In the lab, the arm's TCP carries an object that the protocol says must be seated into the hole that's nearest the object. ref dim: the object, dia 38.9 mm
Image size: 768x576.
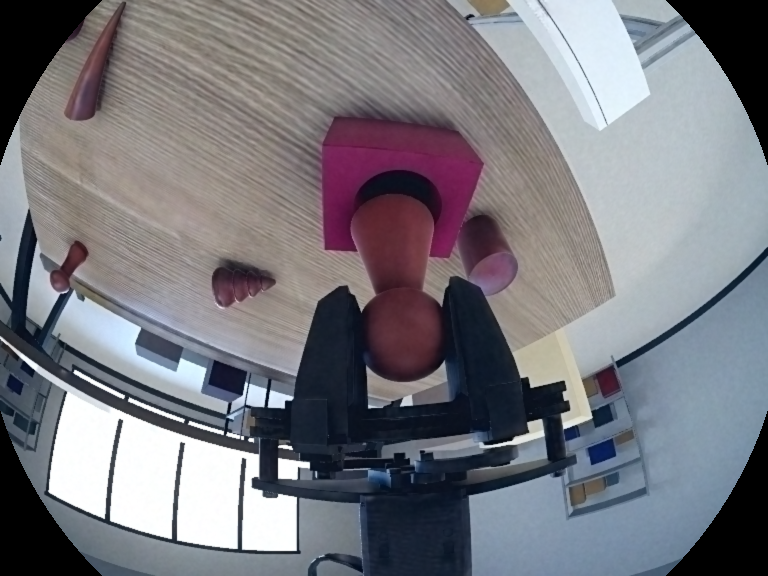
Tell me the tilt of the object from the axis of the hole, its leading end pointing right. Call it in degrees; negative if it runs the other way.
0
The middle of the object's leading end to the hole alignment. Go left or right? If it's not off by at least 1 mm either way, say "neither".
right
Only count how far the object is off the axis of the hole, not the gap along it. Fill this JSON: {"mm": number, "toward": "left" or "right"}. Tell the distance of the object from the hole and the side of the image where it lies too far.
{"mm": 3.4, "toward": "left"}
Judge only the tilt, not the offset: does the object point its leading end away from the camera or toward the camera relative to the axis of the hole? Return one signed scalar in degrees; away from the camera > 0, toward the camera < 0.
-1
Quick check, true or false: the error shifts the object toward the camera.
False
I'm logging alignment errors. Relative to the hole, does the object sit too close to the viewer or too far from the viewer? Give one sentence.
It sits too far from the viewer.
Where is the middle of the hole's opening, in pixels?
(397, 209)
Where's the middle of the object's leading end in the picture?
(392, 227)
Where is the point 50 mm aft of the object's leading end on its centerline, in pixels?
(400, 318)
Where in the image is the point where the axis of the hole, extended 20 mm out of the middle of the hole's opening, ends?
(401, 237)
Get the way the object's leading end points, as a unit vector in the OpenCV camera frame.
[-0.04, -0.78, 0.63]
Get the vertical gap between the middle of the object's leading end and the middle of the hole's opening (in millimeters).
2.5 mm
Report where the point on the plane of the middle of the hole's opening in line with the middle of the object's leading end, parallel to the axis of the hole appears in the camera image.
(392, 224)
